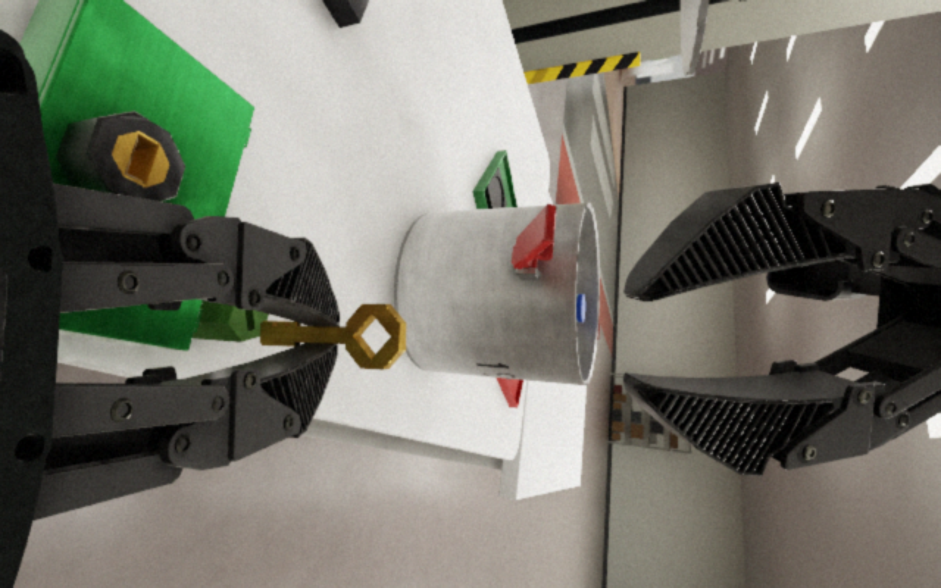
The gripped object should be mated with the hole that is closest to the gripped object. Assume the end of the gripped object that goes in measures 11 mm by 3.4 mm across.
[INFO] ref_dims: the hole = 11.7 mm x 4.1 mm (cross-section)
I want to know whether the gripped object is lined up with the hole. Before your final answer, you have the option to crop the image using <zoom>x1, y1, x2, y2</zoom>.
<zoom>180, 260, 330, 410</zoom>
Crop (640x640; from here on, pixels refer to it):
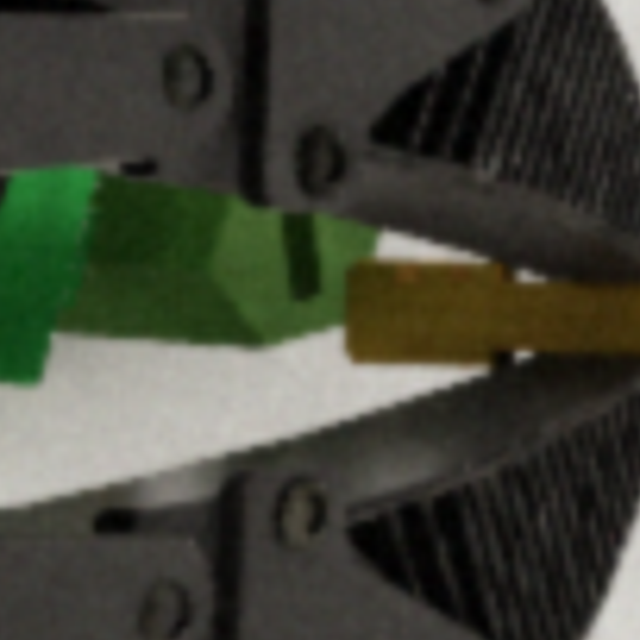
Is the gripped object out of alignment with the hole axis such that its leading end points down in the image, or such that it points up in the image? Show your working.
Leading end at x=348, y=310
30 mm back along its center line: x=569, y=316
If it were straight, that would be at x=571, y=324
The difference has a component of 8.0 px up in the image
At about 9.97 px/mm, that's 8.0 / 9.97 = 0.8 mm
Its tail end leans asin(0.8 / 30) = 2° that way, so its leading end points down in the image
Answer: Down
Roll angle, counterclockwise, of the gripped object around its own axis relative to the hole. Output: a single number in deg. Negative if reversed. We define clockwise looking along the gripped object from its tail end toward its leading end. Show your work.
Across its leading end, its midline runs from x=346, y=358 to x=350, y=262
Matched to the hole, that would run from x=355, y=356 to x=341, y=263
So it's rolled about 13° clockwise
Answer: -13
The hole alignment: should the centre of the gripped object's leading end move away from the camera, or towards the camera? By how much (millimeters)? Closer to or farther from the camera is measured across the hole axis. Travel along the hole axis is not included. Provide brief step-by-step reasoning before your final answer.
Leading end at x=348, y=310, hole at x=301, y=245
Gap along the axis ≈ 4.5 mm
Pushed straight in, it lands at x=317, y=308
Its miss has a component of 22.2 px away from the camera
Scale that way ≈ 7.7 px/mm
Offset = 22.2 / 7.7 = 2.9 mm
Answer: 2.9 mm towards
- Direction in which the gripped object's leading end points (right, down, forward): [-0.92, 0.01, 0.38]
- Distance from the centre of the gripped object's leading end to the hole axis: 7.2 mm
